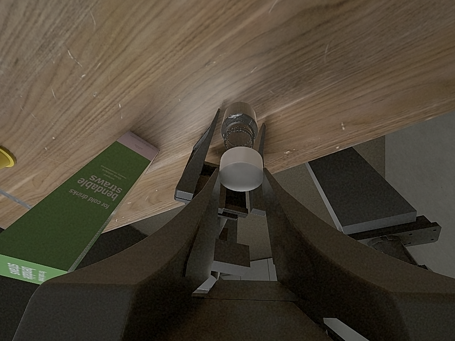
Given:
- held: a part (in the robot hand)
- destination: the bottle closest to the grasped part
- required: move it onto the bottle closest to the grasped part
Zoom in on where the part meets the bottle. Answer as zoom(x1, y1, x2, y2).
zoom(170, 100, 280, 210)
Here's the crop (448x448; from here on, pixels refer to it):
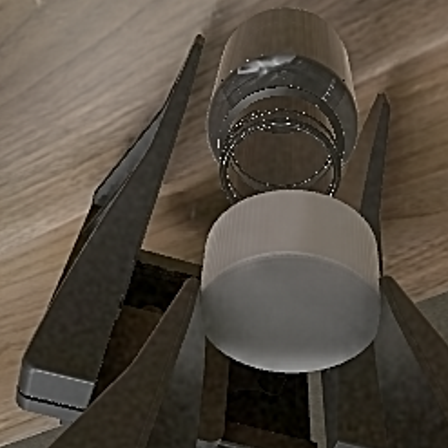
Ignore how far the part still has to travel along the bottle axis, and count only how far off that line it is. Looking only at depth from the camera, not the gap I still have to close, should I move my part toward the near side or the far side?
Toward the far side.
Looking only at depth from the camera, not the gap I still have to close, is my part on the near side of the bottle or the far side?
It's on the near side.
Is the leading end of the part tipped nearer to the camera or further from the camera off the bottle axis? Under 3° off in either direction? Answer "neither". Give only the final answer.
Nearer
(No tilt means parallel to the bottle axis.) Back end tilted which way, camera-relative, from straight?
Away from the camera.
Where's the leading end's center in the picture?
(290, 255)
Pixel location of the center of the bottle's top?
(279, 176)
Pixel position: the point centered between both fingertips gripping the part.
(283, 287)
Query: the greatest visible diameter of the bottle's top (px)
122 px
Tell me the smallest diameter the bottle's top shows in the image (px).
107 px
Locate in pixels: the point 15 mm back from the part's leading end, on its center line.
(289, 307)
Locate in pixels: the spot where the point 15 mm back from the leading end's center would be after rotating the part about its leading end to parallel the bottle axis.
(289, 298)
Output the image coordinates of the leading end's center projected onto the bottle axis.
(275, 271)
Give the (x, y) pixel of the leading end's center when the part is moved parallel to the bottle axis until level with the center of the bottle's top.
(291, 162)
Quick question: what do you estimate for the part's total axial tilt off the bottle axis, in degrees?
9°
